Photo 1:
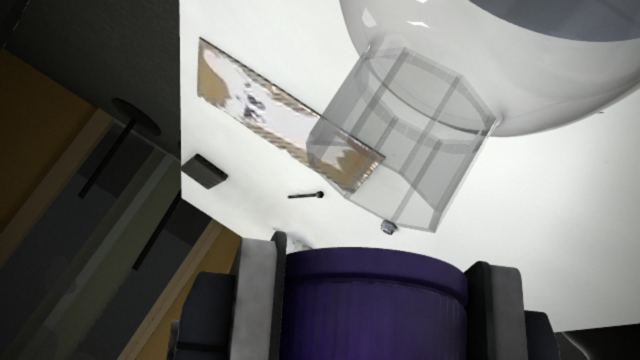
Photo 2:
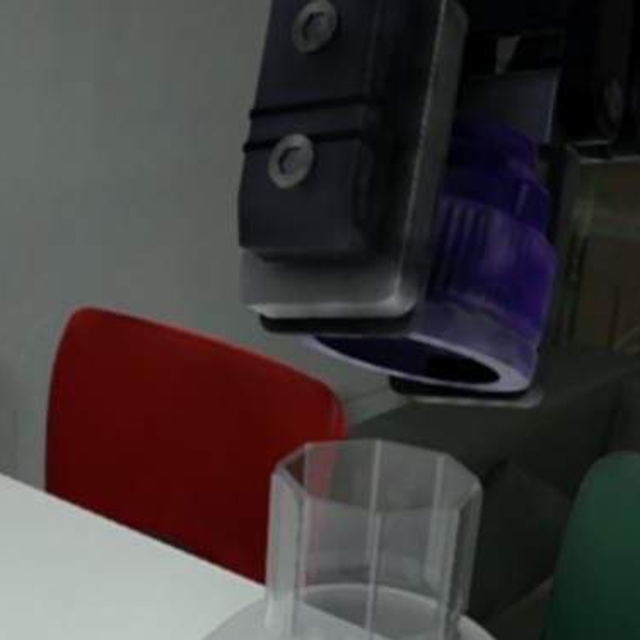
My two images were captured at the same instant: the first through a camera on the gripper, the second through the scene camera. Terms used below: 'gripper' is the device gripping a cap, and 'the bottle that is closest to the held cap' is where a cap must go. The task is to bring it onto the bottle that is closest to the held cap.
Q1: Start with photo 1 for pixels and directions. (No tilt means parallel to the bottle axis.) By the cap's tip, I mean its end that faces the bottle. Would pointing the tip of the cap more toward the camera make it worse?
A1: No
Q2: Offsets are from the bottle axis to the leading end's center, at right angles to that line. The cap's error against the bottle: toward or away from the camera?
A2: Toward
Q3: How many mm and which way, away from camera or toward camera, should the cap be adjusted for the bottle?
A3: 1 mm away from the camera.
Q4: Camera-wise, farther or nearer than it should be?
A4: Nearer
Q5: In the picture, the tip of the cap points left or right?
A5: left
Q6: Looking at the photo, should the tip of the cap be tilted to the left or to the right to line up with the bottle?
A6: To the right.
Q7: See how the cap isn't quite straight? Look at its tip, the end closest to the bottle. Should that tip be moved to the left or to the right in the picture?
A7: Right
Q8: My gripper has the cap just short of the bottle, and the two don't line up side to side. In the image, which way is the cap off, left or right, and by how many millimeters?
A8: Right, 7 mm
